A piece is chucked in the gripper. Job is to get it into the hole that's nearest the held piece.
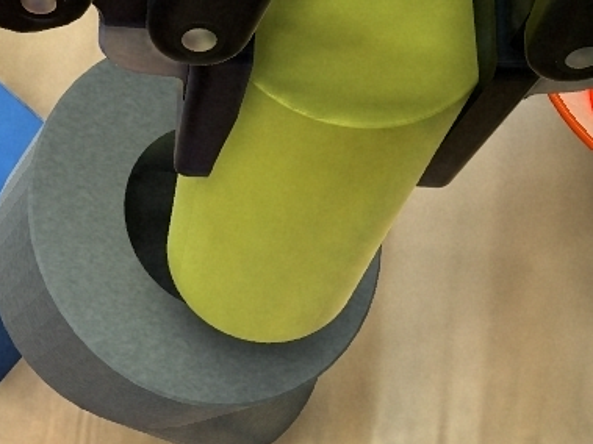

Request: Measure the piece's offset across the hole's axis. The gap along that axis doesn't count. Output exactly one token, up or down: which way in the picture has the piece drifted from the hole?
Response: down

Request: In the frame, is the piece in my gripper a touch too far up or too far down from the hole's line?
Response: down

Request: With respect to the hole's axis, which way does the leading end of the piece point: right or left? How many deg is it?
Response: 16° right

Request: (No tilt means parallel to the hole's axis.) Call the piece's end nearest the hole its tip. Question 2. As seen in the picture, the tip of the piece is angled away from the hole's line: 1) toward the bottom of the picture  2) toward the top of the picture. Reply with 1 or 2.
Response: 1

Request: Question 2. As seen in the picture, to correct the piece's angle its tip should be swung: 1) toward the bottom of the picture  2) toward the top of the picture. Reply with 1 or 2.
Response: 2

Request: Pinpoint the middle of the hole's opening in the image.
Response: (215, 216)

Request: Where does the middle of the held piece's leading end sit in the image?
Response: (262, 253)

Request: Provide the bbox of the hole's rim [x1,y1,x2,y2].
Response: [124, 124, 300, 311]

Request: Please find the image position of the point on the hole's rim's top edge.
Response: (213, 125)

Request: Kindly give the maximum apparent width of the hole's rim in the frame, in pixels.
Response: 194

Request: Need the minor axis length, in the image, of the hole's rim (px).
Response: 168

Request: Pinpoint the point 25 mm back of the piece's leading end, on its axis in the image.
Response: (286, 190)

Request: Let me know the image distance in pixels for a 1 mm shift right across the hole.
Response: 4.5

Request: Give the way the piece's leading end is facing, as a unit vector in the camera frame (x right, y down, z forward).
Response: [-0.02, 0.34, 0.94]

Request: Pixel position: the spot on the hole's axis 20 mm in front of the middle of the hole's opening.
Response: (258, 185)

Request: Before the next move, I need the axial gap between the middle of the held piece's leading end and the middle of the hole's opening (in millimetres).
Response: 7.7

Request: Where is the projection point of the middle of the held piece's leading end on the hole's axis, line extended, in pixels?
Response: (230, 205)

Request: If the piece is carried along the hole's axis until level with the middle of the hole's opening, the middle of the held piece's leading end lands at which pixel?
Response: (245, 263)
